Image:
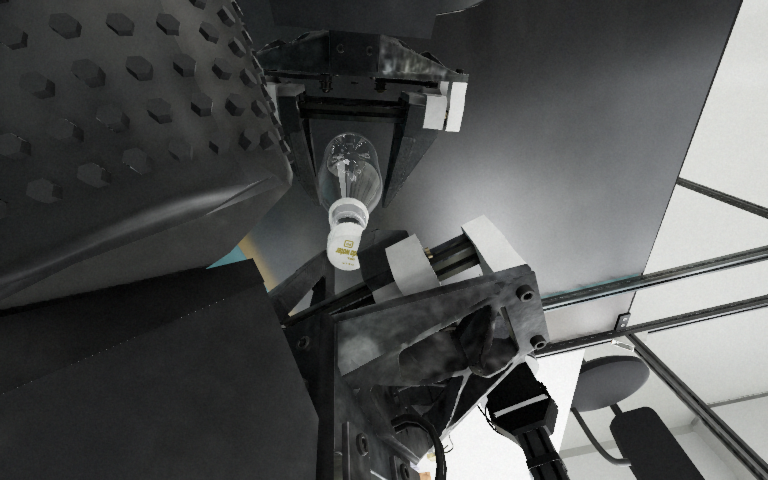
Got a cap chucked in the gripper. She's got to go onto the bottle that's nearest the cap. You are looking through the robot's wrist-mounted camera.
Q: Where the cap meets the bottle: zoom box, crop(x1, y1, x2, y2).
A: crop(310, 190, 410, 290)
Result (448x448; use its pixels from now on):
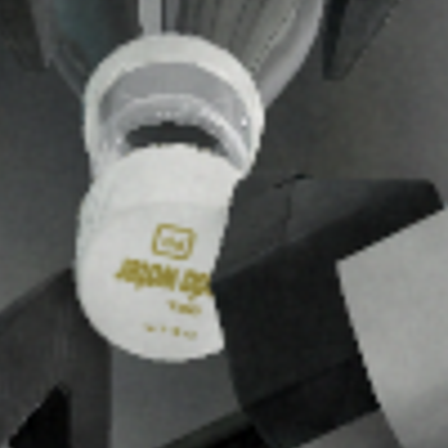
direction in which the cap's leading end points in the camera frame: [-0.12, -0.48, 0.87]
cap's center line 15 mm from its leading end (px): (173, 273)
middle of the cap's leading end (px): (172, 226)
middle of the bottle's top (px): (170, 180)
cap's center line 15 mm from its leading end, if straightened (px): (170, 278)
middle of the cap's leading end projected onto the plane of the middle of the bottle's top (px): (173, 217)
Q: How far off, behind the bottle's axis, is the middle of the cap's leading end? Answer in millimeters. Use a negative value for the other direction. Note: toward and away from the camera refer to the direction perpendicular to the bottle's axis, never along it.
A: 7
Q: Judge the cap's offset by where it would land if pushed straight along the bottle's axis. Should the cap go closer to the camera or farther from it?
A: Closer
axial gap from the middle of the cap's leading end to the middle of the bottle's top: 3 mm
